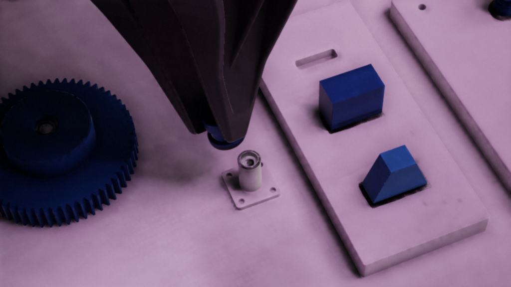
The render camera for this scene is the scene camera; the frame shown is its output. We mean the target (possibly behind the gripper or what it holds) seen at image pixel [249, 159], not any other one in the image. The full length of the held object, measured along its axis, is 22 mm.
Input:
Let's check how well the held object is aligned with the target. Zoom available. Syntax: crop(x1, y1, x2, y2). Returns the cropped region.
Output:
crop(170, 100, 280, 210)
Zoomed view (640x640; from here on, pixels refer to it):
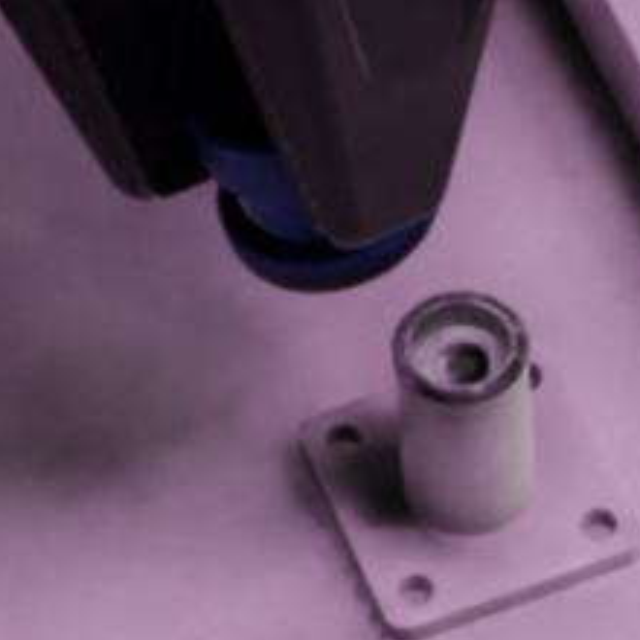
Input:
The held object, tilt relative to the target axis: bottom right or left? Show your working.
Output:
Bottom at [335, 205]
10 mm back along its center line: [294, 109]
If it were straight, that would be at [326, 105]
The difference has a component of 31.5 px left
At about 16.68 px/mm, that's 31.5 / 16.68 = 1.9 mm
Its top leans asin(1.9 / 10) = 11° that way, so its bottom points right
=> right
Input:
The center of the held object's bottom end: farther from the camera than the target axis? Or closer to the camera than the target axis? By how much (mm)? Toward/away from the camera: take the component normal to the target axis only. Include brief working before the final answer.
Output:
Bottom at [335, 205], target at [460, 343]
Gap along the axis ≈ 4.2 mm
Pushed straight on, it lands at [339, 245]
Its miss has a component of 107.3 px farther from the camera
Scale that way ≈ 13.14 px/mm
Offset = 107.3 / 13.14 = 8.2 mm
=> 8.2 mm farther
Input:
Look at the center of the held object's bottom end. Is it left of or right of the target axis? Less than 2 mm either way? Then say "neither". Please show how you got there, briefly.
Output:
Bottom at [335, 205], target at [460, 343]
Gap along the axis ≈ 4.2 mm
Pushed straight on, it lands at [339, 245]
Its miss has a component of 112.6 px left
Scale that way ≈ 16.25 px/mm
Offset = 112.6 / 16.25 = 6.9 mm
=> left
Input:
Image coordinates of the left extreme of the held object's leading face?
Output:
[227, 227]
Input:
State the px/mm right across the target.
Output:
16.4
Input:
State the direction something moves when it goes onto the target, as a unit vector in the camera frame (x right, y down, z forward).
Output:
[0.03, 0.59, 0.81]
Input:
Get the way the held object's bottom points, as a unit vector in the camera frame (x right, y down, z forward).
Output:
[0.22, 0.57, 0.79]
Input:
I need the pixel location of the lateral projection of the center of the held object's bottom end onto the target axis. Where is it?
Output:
[457, 303]
